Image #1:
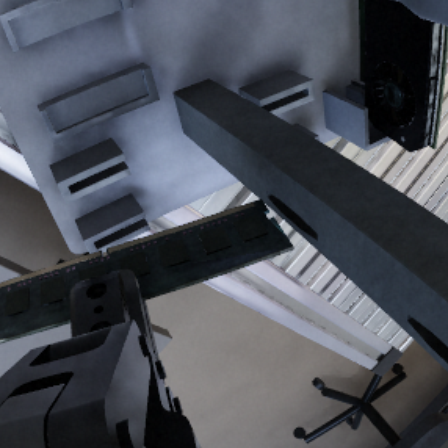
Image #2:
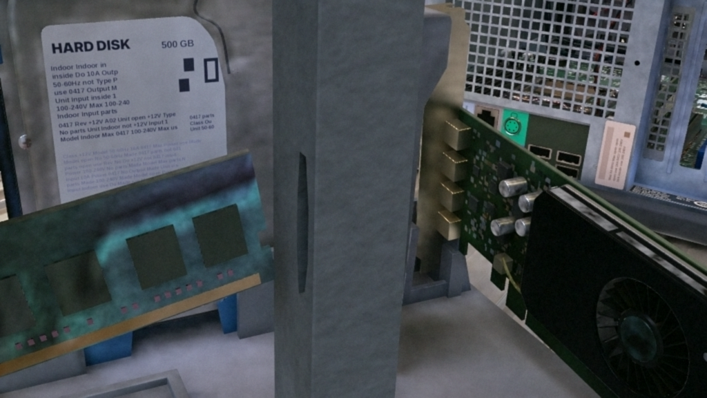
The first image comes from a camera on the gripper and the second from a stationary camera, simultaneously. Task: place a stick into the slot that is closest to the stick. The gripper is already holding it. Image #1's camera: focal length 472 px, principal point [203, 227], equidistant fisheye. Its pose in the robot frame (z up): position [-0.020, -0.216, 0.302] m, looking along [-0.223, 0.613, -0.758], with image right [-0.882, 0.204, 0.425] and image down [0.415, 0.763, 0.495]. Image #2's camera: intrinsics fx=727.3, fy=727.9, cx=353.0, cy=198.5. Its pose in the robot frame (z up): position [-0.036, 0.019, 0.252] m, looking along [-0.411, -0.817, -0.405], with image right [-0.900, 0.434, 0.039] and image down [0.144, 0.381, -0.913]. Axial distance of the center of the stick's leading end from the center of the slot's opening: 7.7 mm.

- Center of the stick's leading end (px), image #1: [276, 222]
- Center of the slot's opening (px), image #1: [290, 214]
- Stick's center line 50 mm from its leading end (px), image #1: [140, 267]
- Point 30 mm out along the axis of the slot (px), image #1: [219, 250]
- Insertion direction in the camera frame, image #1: [0.88, -0.42, 0.22]
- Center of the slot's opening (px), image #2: [302, 229]
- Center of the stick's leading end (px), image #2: [263, 216]
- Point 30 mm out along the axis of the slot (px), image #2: [158, 254]
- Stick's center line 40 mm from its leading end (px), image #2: [65, 280]
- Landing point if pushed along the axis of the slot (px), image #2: [298, 210]
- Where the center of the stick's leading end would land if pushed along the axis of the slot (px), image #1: [294, 213]
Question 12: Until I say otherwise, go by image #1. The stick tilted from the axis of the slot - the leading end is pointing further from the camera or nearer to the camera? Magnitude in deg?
Nearer, 7°
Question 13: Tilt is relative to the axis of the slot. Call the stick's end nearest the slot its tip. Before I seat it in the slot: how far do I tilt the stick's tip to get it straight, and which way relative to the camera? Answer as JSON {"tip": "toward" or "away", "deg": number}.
{"tip": "away", "deg": 7}
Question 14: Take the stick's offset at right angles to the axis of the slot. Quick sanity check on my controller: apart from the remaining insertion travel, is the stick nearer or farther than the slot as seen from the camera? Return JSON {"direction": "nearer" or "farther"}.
{"direction": "nearer"}
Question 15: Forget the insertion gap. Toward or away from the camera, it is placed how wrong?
Too much toward the camera
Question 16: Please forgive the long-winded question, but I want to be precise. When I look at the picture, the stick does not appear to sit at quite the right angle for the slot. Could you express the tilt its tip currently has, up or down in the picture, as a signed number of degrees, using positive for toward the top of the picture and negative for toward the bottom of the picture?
-8°
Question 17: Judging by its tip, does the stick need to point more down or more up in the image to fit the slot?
up
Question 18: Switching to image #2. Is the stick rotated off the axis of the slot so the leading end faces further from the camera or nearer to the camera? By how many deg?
Nearer, 6°
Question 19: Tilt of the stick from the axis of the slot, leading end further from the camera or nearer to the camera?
Nearer
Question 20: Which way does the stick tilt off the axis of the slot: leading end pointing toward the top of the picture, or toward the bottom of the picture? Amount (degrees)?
Up, 9°
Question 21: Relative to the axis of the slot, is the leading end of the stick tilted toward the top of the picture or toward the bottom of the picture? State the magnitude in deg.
Up, 9°
